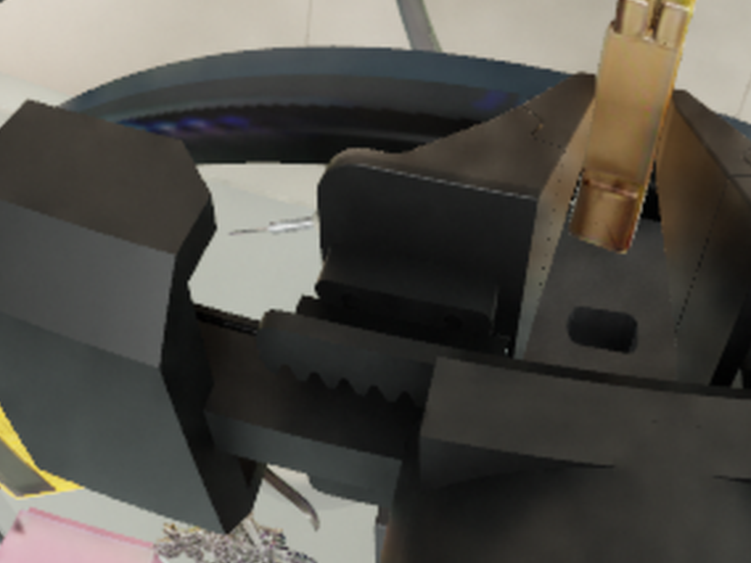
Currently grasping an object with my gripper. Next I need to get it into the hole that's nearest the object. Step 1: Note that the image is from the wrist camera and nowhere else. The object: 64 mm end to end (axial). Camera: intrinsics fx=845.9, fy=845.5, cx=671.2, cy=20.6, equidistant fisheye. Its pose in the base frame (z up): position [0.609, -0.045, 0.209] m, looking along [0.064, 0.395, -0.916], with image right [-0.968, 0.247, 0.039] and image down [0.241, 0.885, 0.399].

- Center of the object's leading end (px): (601, 234)
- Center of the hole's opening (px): (602, 329)
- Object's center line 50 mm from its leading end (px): (644, 52)
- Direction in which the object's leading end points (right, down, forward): [-0.22, 0.86, 0.46]
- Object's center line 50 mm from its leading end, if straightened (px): (647, 42)
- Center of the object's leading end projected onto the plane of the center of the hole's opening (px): (579, 328)
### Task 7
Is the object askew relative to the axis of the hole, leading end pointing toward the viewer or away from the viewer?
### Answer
Away
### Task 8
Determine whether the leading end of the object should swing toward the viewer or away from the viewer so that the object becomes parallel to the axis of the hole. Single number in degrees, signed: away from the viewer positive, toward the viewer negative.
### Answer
-5.0
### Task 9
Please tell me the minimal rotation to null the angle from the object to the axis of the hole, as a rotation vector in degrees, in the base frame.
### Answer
[4, -2, -1]
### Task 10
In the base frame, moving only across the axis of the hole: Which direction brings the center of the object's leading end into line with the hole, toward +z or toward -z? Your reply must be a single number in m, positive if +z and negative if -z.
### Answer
-0.0009
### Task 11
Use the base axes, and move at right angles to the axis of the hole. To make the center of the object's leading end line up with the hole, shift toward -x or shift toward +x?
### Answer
-x
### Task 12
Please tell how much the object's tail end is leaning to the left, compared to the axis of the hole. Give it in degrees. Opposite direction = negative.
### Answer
0.0
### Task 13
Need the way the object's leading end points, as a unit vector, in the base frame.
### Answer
[0.45, 0.89, -0.09]
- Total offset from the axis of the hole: 0.0060 m
